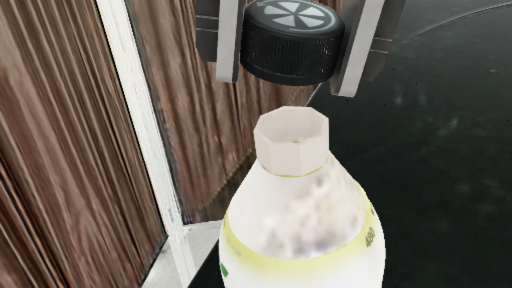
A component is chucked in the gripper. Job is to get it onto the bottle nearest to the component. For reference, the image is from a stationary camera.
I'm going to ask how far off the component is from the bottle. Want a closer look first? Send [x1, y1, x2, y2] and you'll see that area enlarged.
[120, 0, 360, 240]
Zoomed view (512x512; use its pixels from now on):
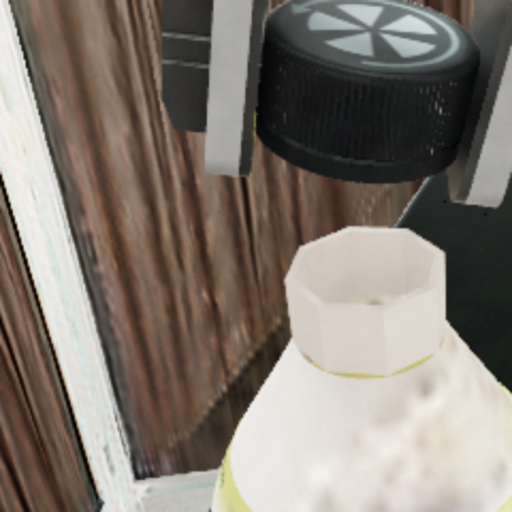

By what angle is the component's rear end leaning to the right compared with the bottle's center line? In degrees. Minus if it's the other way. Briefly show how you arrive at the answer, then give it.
Bottom at (356, 131)
10 mm back along its center line: (366, 69)
If it were straight, that would be at (351, 68)
The difference has a component of 15.0 px to the right
At about 6.86 px/mm, that's 15.0 / 6.86 = 2.2 mm
Its rear end leans asin(2.2 / 10) = 13° that way, so its bottom points to the left
Final answer: +13

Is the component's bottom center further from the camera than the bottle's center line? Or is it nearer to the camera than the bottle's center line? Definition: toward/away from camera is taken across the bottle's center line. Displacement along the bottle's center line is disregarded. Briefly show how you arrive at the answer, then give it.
Bottom at (356, 131), bottle at (365, 265)
Gap along the axis ≈ 20.9 mm
Pushed straight on, it lands at (366, 248)
Its miss has a component of 17.2 px further from the camera
Scale that way ≈ 3.26 px/mm
Offset = 17.2 / 3.26 = 5.3 mm
Final answer: further

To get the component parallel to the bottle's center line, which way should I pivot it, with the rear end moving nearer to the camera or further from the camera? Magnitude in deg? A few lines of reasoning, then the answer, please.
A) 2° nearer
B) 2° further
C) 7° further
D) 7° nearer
If it were straight, the component would be seen about 65° from end-on
It's seen about 63° from end-on
Its rear end leans 65 - 63 = 2° nearer to the camera, so its bottom points further from the camera
Final answer: B

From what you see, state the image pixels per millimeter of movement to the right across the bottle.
6.3

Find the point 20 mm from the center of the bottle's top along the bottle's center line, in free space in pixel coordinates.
(355, 152)

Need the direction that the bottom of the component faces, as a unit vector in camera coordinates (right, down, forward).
[-0.10, 0.79, 0.60]

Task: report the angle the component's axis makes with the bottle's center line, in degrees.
13
